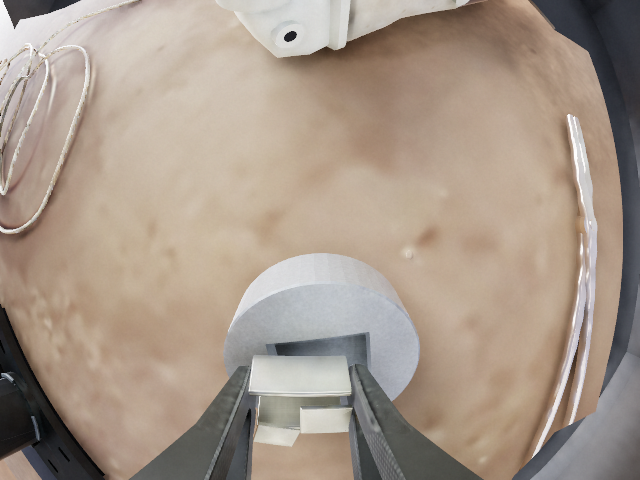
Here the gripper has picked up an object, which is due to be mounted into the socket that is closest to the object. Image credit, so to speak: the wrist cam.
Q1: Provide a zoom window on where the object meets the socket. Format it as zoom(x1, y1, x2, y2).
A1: zoom(160, 240, 400, 480)
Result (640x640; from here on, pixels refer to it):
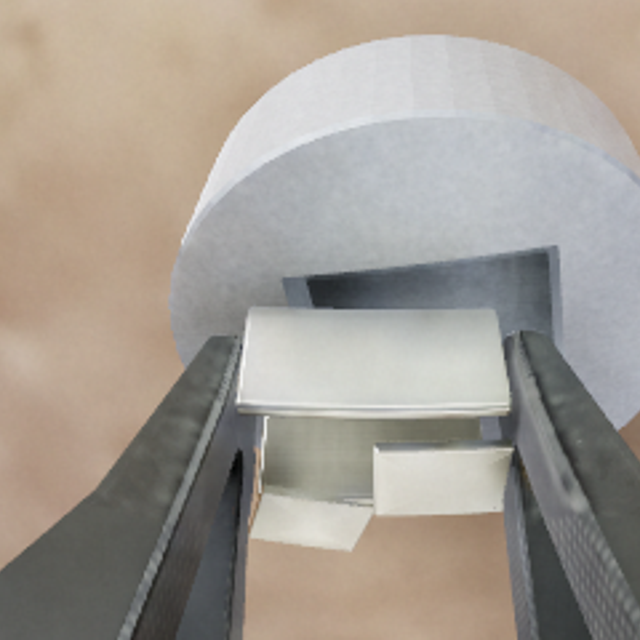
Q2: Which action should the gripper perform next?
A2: Swing the object's back end 8 degrees toward the camera, pivoting on its leading end. Turn it 10 degrees counterclockwise, as seen from its back end. Move the object 8.8 mm right. Then guide it straight in.
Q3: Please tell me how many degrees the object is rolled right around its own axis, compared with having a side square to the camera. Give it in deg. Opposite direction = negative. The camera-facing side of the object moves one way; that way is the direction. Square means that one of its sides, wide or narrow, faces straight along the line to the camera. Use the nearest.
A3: 0
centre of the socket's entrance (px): (433, 347)
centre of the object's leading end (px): (371, 356)
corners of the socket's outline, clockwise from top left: (280, 277), (558, 244), (566, 399), (328, 426)
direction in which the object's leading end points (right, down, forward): [-0.06, -0.45, 0.89]
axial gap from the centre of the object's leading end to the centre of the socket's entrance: 2.3 mm
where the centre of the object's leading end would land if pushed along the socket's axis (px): (372, 345)
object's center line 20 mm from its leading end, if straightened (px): (367, 465)
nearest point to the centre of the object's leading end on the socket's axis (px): (434, 358)
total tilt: 9 degrees
